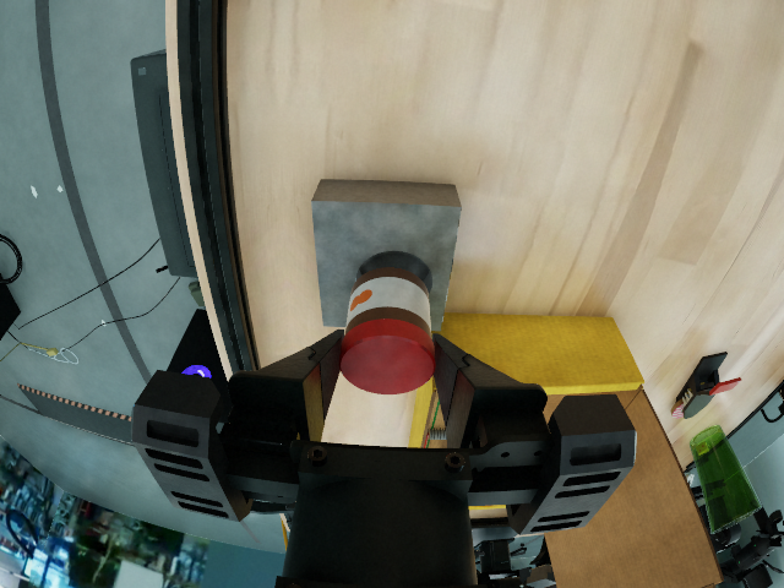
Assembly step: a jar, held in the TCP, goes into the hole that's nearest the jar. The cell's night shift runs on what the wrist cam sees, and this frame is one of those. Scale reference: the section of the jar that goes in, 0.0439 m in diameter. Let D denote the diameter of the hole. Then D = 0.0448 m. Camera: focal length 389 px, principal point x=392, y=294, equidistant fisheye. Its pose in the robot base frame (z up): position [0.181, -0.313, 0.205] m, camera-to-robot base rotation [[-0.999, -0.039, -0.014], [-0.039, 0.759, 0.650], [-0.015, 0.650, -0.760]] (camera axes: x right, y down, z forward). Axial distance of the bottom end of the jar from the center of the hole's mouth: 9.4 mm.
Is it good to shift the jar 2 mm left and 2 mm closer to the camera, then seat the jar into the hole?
Not yet. That move goes the wrong way. Shift the jar 2 mm right and 2 mm closer to the camera. Then push it straight in.

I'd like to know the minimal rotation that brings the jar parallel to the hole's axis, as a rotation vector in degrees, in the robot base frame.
[1, 0, 0]

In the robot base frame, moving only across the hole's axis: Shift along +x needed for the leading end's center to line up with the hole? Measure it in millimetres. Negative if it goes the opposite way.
-2

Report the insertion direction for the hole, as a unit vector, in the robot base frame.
[0.00, 0.00, -1.00]

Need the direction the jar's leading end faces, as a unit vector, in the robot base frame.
[0.00, -0.02, -1.00]
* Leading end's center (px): x=389, y=295
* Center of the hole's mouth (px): x=394, y=282
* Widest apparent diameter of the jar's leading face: 76 px
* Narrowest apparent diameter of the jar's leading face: 56 px
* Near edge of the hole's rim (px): x=395, y=250
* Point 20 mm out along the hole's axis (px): x=393, y=305
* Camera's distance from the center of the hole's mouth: 22.7 cm
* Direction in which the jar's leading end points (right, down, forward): [0.02, -0.67, 0.75]
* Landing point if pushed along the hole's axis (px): x=390, y=285
